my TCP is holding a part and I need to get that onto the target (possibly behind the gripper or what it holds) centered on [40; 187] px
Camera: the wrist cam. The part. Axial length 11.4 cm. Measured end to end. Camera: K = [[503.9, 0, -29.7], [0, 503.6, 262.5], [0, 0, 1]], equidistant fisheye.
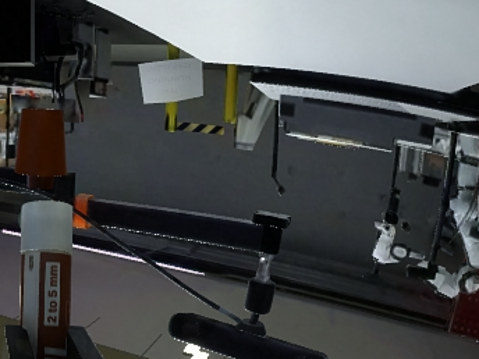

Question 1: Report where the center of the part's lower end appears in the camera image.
(47, 206)
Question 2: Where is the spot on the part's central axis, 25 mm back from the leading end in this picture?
(45, 278)
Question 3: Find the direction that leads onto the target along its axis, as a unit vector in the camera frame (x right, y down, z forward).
[0.00, -0.95, -0.30]
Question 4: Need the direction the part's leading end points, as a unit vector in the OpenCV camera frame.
[0.04, -0.99, 0.13]
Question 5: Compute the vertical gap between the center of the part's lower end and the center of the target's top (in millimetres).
5.9 mm
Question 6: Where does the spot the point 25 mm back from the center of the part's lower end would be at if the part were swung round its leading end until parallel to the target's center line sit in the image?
(44, 274)
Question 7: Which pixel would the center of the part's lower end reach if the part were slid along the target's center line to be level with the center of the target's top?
(47, 190)
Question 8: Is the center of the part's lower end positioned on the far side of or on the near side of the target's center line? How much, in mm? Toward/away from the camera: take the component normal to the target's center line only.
Unclear from this view: somewhere between 10.0 mm to the near side and 5.0 mm to the far side. A closer look or another angle would help.
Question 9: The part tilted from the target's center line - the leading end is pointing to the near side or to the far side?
far side
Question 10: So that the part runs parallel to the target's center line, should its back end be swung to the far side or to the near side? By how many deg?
far side, 24.5°
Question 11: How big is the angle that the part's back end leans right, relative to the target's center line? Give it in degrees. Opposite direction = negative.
1.4
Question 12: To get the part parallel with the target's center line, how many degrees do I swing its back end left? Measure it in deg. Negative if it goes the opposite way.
1.4
